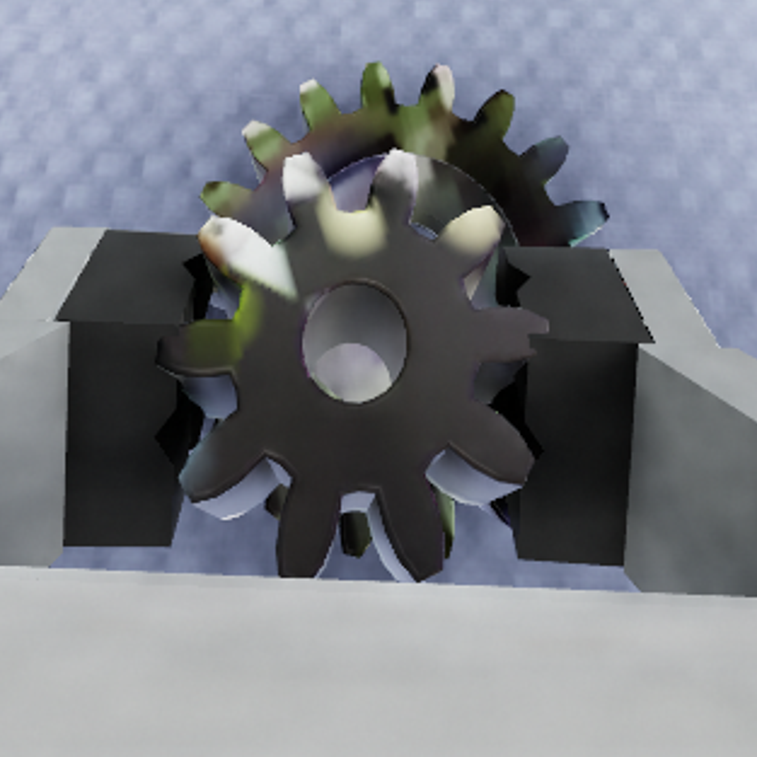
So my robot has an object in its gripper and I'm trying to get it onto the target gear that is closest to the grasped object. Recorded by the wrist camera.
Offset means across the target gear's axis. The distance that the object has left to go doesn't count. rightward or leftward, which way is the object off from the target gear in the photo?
leftward
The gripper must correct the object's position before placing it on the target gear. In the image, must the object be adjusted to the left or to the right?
To the right
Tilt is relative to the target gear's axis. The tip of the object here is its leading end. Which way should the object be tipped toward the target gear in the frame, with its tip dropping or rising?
rising
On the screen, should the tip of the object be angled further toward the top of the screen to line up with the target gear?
Yes
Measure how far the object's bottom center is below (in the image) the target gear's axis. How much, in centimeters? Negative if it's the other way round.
+1.07
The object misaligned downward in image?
Yes
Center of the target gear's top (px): [403, 278]
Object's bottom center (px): [350, 390]
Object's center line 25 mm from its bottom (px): [354, 340]
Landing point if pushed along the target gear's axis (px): [349, 391]
